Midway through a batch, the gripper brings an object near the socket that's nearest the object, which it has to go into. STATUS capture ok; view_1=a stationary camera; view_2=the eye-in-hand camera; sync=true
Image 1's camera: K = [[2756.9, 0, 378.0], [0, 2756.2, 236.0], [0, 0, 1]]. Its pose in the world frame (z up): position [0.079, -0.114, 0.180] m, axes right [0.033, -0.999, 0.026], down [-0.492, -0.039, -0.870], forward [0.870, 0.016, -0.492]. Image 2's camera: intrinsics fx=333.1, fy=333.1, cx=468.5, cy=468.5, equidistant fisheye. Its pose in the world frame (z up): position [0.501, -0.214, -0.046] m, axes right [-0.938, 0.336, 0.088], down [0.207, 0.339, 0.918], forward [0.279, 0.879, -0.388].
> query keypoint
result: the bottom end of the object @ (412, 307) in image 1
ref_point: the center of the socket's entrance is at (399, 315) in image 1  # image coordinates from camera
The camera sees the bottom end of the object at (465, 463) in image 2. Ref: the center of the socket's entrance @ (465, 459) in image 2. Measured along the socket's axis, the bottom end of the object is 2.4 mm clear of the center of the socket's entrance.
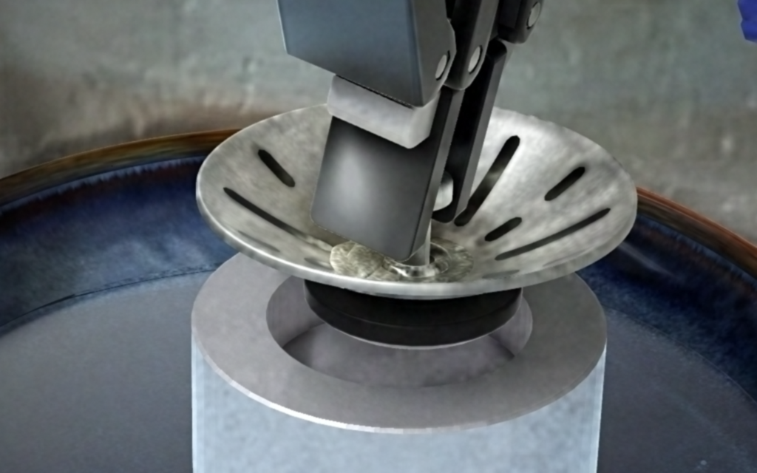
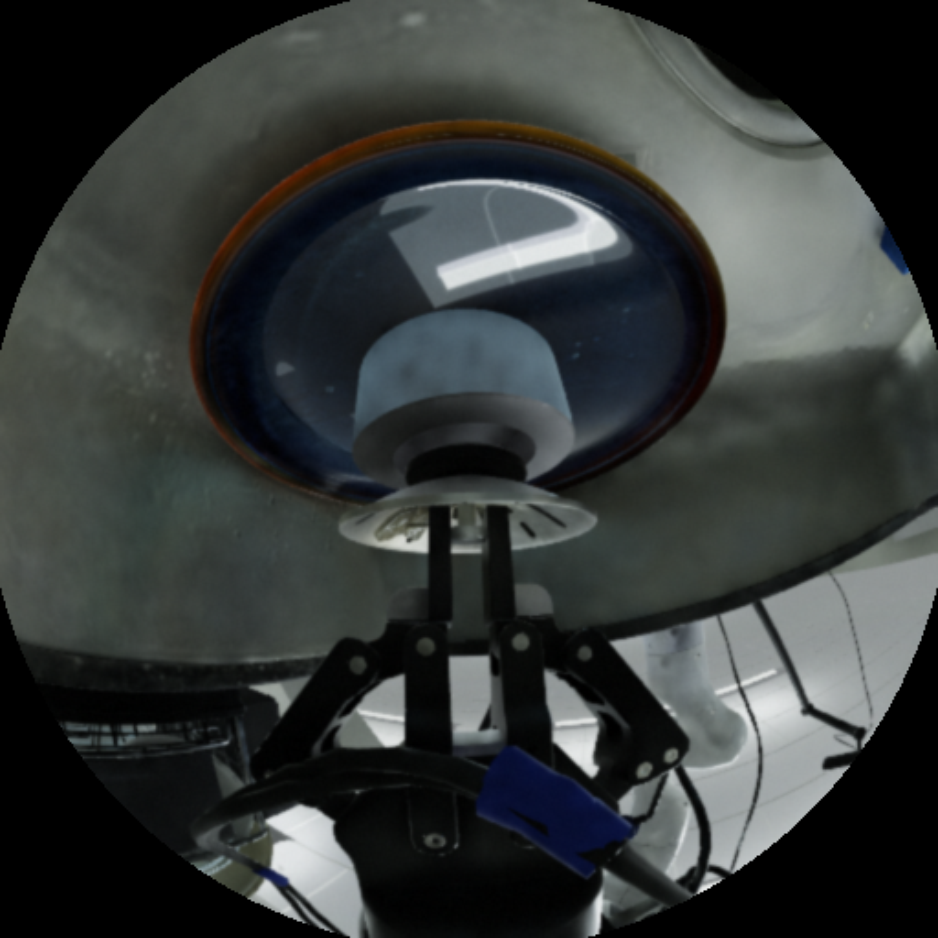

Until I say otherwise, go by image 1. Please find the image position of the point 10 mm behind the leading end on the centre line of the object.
(413, 261)

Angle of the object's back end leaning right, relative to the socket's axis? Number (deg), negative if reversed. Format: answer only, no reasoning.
0

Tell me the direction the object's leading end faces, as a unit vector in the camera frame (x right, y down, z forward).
[-0.03, 0.90, 0.44]

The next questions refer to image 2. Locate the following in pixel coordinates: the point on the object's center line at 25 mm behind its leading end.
(467, 533)

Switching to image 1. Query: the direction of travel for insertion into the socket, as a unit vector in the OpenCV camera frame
[-0.03, 0.87, 0.49]

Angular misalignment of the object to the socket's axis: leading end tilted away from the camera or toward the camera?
Toward

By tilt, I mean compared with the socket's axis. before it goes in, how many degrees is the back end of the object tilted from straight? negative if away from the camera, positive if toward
-3°

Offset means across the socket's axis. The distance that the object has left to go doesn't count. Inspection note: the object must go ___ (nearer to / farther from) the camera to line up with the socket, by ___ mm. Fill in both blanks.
Farther from, 0.8 mm

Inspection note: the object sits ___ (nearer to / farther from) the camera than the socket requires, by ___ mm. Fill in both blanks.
Nearer to, 0.8 mm

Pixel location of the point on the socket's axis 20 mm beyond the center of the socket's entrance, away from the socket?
(402, 225)

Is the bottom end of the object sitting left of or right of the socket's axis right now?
Right

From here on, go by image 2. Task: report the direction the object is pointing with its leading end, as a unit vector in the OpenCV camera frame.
[-0.03, -0.93, 0.37]

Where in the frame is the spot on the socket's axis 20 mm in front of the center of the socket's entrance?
(470, 513)

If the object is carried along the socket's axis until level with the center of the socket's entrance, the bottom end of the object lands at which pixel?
(465, 456)

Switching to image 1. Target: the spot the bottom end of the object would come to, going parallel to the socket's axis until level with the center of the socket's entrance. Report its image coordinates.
(411, 318)

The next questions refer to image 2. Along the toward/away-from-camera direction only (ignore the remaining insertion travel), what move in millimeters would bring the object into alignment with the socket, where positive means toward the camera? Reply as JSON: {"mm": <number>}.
{"mm": -2.5}

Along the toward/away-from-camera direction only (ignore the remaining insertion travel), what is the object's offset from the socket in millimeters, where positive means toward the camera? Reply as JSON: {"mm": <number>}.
{"mm": 2.5}
